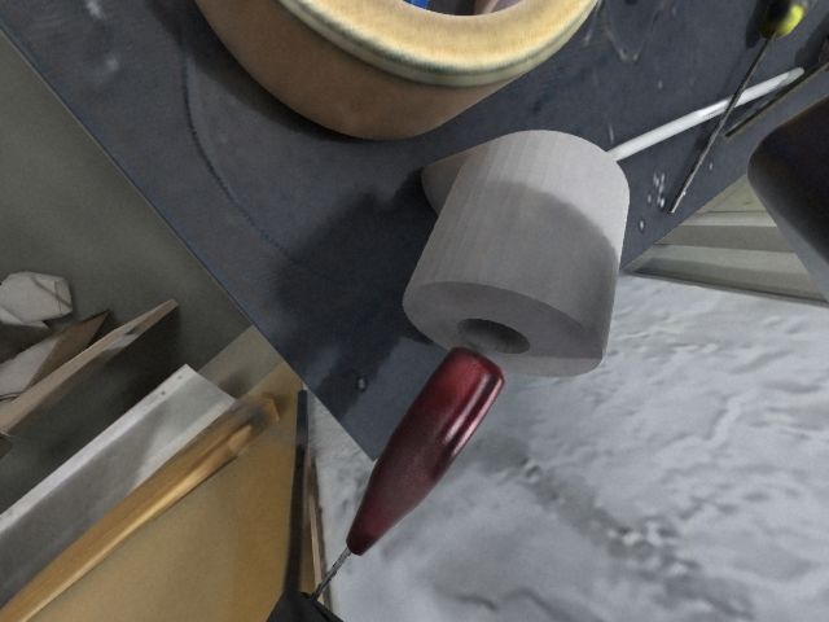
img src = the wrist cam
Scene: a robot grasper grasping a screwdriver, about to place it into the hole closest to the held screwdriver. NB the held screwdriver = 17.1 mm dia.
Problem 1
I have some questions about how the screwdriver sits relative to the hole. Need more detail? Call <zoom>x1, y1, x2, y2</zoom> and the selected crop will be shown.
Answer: <zoom>180, 132, 670, 622</zoom>
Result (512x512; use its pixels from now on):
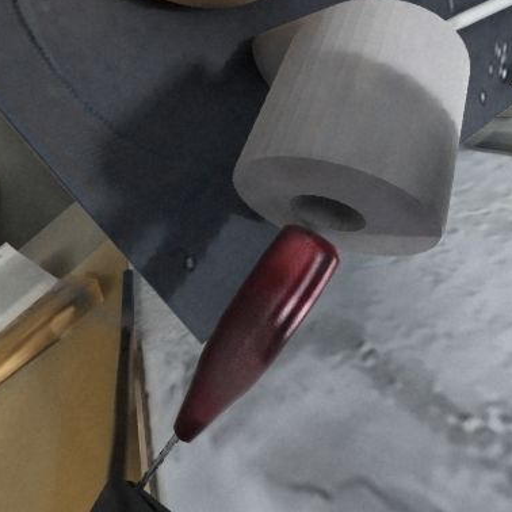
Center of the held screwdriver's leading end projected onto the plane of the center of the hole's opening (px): (323, 217)
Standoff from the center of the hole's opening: 4.7 mm
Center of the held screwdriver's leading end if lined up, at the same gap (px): (320, 231)
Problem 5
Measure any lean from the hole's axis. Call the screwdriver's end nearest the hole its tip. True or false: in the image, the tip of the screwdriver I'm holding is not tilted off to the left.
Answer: True
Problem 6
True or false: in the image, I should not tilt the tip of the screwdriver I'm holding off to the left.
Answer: False
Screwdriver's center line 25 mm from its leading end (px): (260, 318)
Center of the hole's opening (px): (326, 214)
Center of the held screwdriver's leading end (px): (318, 234)
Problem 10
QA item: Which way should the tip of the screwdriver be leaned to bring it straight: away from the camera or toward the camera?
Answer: The tip should be leaned 16° away from the camera.
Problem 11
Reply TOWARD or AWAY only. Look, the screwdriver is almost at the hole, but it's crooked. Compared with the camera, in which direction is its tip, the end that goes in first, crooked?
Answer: TOWARD
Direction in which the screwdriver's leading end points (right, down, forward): [0.58, -0.82, 0.03]
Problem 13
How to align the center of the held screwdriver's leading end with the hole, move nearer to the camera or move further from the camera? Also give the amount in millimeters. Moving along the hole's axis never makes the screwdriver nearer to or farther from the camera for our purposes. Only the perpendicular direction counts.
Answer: 2.9 mm nearer
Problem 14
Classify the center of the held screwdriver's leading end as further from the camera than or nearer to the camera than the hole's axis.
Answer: Further
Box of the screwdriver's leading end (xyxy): [294, 218, 342, 252]
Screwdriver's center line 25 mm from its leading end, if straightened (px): (286, 338)
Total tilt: 24°
